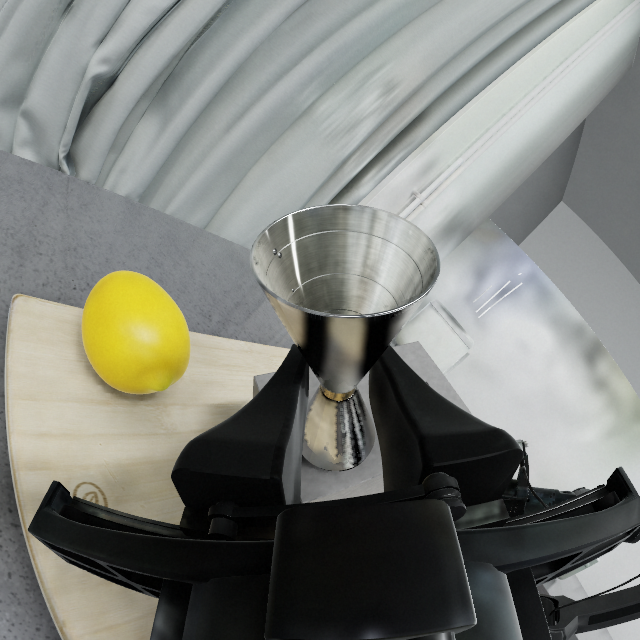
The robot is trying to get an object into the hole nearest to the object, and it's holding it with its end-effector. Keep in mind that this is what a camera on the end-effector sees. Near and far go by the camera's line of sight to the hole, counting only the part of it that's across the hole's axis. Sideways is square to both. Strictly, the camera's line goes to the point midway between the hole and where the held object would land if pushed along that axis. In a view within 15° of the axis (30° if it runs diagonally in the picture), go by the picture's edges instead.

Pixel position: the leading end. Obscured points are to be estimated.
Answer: [335, 433]

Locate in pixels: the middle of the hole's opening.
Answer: [333, 435]

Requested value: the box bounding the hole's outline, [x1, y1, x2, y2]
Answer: [294, 402, 371, 471]

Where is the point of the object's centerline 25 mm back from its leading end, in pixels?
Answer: [336, 412]

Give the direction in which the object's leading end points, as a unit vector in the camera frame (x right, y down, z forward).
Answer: [0.02, 0.67, 0.74]

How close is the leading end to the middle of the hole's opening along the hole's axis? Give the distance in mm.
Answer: 5.8 mm

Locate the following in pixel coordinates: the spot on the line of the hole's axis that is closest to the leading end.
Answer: [336, 430]

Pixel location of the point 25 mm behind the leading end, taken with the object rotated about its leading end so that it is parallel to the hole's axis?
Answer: [347, 408]

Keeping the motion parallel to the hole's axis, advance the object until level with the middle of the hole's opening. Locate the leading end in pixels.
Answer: [333, 438]

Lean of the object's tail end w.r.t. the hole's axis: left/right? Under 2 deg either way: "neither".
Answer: Left

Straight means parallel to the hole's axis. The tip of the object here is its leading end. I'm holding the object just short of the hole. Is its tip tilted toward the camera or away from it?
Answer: Away from the camera.

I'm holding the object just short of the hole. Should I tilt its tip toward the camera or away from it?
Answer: Toward the camera.

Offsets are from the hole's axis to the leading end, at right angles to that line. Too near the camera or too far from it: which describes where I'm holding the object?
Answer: Too near the camera.

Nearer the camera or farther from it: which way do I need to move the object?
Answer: Farther from it.
